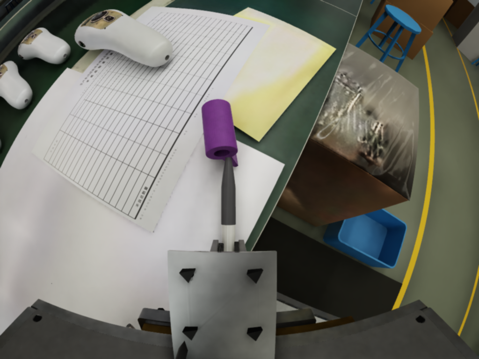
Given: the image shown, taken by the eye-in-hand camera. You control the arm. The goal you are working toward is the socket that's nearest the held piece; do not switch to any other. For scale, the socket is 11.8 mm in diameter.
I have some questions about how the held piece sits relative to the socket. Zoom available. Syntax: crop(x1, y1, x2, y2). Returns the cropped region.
crop(180, 120, 280, 220)
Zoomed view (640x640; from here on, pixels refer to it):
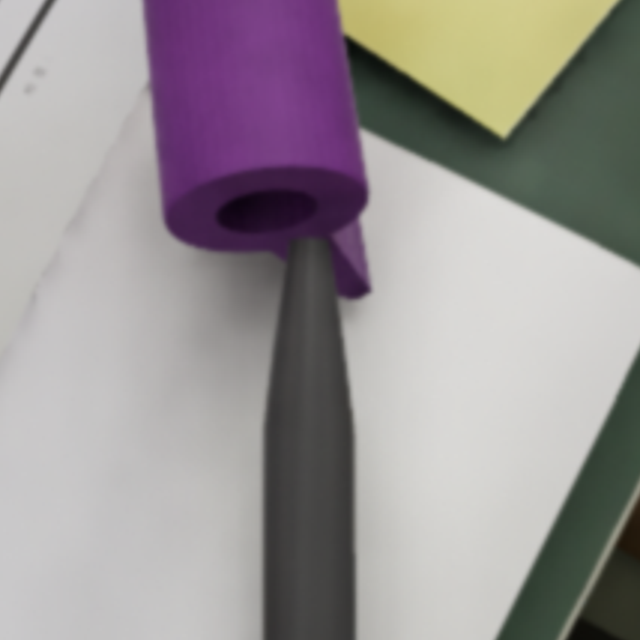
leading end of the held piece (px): (309,238)
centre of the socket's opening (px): (267,212)
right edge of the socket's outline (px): (318,204)
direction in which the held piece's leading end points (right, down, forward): [0.00, -1.00, 0.08]
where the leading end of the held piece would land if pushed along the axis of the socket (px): (305,214)

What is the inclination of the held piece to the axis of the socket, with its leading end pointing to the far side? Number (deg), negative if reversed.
-12
